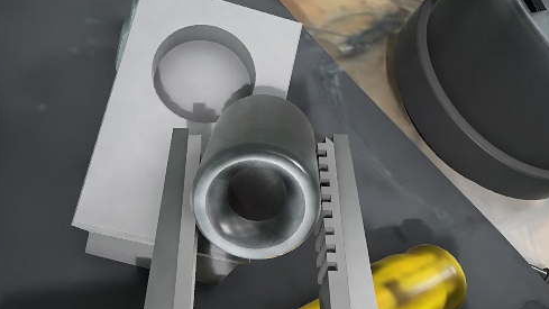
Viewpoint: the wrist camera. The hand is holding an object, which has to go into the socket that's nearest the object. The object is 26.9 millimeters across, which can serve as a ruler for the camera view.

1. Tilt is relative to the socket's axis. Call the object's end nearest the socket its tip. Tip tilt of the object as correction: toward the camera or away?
As correction, the tip should be tilted 36° toward the camera.
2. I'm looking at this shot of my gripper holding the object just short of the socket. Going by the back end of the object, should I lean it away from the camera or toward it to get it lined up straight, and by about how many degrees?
Away from the camera, 36°
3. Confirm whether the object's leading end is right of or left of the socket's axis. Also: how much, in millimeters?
right, 21 mm
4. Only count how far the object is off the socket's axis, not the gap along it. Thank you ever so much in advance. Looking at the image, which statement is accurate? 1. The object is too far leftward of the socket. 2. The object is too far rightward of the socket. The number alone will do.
2
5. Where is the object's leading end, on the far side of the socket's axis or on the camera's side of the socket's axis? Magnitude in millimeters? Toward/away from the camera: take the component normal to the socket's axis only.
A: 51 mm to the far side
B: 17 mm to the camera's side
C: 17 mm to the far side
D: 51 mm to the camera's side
B
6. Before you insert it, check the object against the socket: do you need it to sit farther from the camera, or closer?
Farther
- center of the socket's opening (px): (204, 73)
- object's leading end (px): (263, 144)
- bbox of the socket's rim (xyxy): [151, 24, 255, 122]
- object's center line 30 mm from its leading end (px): (256, 195)
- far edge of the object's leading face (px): (280, 97)
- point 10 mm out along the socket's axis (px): (206, 60)
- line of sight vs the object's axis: 21°
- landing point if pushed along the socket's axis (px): (258, 151)
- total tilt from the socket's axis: 36°
